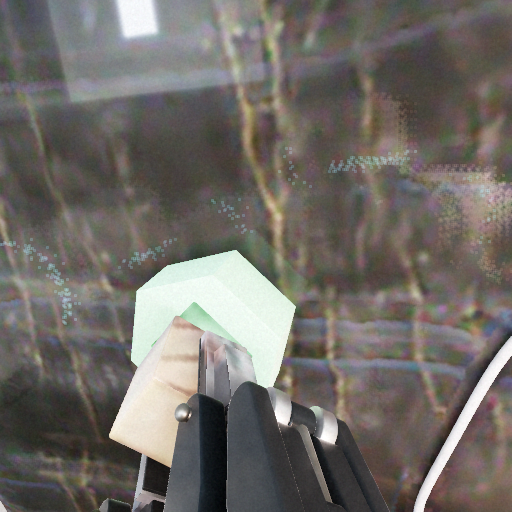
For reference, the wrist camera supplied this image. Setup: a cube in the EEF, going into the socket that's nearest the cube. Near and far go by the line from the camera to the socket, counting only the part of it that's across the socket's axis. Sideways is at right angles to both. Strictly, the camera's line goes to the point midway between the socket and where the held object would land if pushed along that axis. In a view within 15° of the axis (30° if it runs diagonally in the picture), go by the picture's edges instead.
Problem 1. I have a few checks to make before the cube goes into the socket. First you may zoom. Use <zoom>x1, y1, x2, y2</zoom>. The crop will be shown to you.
<zoom>50, 202, 360, 512</zoom>
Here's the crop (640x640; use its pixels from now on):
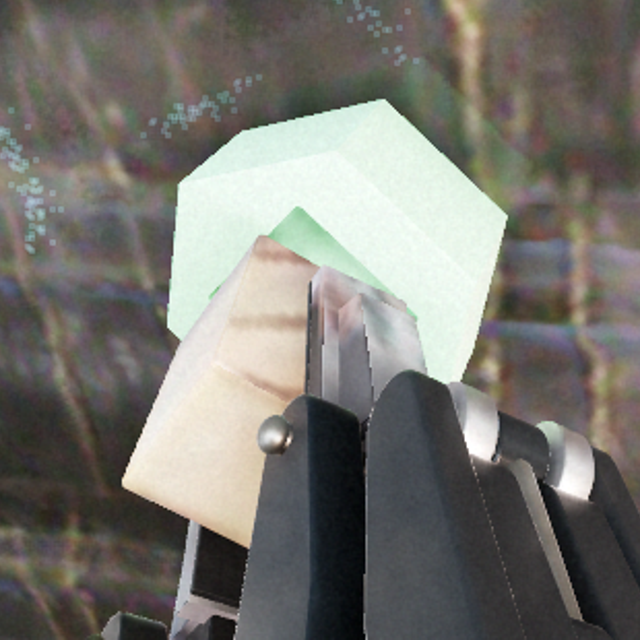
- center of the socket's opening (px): (309, 307)
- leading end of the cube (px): (289, 327)
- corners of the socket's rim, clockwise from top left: (298, 203), (420, 318), (320, 403), (206, 297)
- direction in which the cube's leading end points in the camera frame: [0.05, -0.44, 0.90]
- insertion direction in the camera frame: [0.29, -0.36, 0.89]
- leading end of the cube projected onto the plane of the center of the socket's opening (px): (327, 274)
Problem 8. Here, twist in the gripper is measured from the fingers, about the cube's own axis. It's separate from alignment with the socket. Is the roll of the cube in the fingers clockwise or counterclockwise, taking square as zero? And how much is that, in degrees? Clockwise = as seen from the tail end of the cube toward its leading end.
0°
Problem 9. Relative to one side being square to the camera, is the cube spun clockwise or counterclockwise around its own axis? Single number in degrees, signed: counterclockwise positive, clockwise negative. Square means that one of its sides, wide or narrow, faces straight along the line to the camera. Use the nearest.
-19
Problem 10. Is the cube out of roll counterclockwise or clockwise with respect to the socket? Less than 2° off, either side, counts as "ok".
counterclockwise
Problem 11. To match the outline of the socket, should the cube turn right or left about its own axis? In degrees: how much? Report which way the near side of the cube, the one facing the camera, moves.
right, 6°
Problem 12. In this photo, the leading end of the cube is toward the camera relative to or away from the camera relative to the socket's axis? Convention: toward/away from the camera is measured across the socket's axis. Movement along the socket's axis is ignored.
toward
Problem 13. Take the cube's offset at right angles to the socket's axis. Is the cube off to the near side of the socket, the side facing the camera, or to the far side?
near
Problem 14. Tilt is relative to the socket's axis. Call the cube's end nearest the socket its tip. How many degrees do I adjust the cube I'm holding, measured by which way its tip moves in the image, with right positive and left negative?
14°
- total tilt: 14°
